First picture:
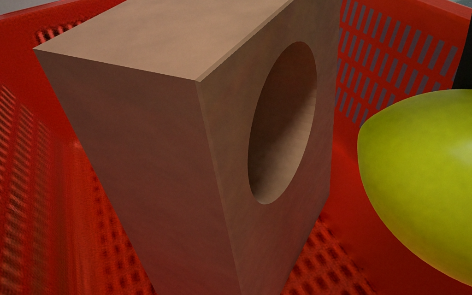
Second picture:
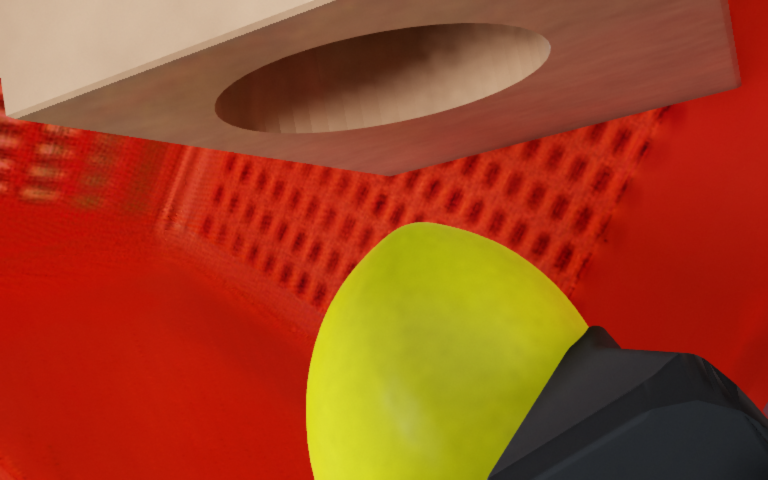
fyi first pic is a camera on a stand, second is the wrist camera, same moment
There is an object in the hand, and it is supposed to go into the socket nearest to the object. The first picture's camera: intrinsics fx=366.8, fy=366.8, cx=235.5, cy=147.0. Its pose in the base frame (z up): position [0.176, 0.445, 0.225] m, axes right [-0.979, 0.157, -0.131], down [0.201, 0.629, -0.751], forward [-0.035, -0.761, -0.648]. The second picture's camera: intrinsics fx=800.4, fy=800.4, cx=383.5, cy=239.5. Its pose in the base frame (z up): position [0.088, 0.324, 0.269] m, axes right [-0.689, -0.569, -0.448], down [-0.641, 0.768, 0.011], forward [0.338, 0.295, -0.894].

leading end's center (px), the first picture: (361, 127)
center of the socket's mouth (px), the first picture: (287, 125)
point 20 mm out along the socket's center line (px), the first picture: (343, 138)
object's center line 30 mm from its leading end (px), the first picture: (454, 174)
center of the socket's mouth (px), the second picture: (383, 87)
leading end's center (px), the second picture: (409, 224)
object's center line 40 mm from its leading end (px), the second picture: (467, 440)
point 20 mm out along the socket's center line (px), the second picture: (403, 200)
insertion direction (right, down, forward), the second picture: [-0.18, -0.98, 0.08]
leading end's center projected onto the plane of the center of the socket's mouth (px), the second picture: (383, 79)
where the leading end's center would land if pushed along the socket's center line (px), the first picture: (289, 111)

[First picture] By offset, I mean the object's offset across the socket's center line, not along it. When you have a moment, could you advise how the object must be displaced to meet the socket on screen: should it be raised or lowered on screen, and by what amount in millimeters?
Lowered, 4.9 mm

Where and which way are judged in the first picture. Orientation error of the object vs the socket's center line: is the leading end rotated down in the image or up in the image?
up

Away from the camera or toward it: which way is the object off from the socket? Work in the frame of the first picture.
toward

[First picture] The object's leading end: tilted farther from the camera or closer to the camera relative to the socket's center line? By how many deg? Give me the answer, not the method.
closer, 9°

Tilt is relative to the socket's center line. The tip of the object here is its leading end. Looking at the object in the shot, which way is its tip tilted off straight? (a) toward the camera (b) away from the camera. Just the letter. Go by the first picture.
a
